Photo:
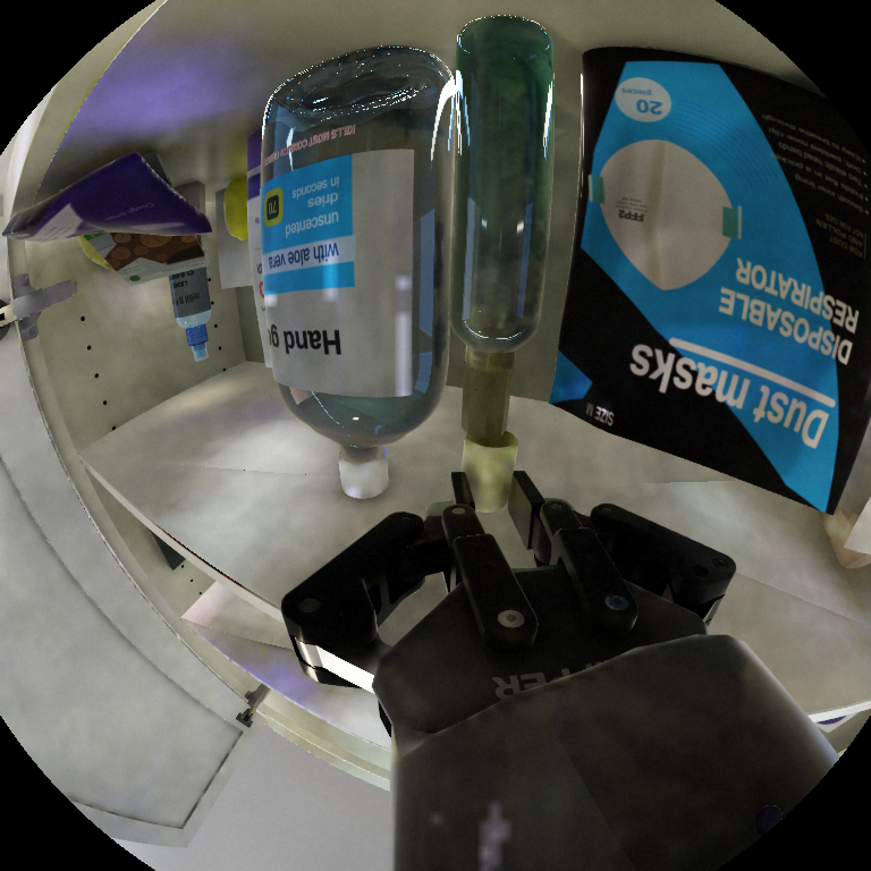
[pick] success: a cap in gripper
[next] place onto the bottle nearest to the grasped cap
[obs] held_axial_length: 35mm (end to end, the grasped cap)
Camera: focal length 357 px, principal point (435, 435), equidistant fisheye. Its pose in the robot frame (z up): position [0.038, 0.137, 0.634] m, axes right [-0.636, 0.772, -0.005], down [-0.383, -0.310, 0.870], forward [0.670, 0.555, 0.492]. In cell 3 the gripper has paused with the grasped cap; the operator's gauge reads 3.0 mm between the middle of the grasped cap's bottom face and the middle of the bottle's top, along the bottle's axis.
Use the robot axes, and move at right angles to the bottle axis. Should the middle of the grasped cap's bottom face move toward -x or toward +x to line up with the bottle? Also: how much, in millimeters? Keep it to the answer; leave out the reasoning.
+x, 4.8 mm
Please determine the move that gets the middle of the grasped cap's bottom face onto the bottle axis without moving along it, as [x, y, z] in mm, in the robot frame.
[4.8, -0.7, 0.0]
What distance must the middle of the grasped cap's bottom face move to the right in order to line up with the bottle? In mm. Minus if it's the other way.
-4.1
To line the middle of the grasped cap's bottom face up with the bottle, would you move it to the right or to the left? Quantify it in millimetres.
left, 4.1 mm
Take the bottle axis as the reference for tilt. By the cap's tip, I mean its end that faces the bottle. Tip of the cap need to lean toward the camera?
Yes
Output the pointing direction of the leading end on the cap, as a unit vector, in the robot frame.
[0.04, 0.07, -1.00]
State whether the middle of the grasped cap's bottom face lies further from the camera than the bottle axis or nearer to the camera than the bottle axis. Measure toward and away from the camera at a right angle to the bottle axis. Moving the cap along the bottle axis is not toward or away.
nearer
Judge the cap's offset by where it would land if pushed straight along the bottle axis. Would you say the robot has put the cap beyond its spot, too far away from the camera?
No
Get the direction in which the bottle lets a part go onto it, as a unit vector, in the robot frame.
[0.00, 0.00, -1.00]
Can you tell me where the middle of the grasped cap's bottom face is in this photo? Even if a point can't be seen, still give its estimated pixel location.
(492, 436)
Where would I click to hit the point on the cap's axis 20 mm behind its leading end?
(487, 474)
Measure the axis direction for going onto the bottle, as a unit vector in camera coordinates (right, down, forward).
[0.00, -0.87, -0.49]
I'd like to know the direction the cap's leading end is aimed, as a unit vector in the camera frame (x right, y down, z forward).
[0.03, -0.91, -0.42]
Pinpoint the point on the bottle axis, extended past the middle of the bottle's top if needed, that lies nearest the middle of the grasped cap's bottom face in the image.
(483, 433)
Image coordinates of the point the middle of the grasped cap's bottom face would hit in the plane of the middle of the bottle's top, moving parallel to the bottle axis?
(492, 431)
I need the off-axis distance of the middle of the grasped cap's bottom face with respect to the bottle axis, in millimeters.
4.9 mm
